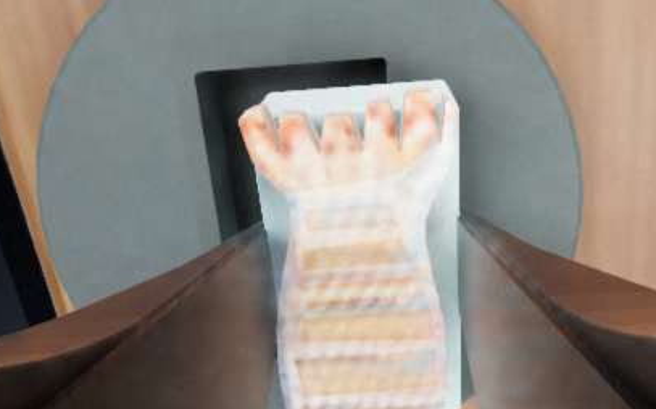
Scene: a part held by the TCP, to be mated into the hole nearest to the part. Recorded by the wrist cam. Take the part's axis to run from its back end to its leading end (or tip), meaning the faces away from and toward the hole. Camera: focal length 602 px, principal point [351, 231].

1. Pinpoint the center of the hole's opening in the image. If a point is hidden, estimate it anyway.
[306, 223]
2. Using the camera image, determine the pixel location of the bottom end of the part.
[367, 234]
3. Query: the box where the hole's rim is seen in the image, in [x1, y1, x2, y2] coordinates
[193, 57, 403, 360]
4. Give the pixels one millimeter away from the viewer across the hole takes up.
4.0
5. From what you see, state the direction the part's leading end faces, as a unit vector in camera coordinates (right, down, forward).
[0.04, -0.42, 0.91]
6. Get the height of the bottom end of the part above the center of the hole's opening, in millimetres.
6
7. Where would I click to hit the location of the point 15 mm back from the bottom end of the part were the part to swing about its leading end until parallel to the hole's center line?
[366, 259]
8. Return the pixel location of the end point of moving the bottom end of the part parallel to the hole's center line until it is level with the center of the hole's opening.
[367, 225]
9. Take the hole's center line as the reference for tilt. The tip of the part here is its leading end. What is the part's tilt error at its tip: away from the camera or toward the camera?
The tip is off by 4.5° toward the camera.
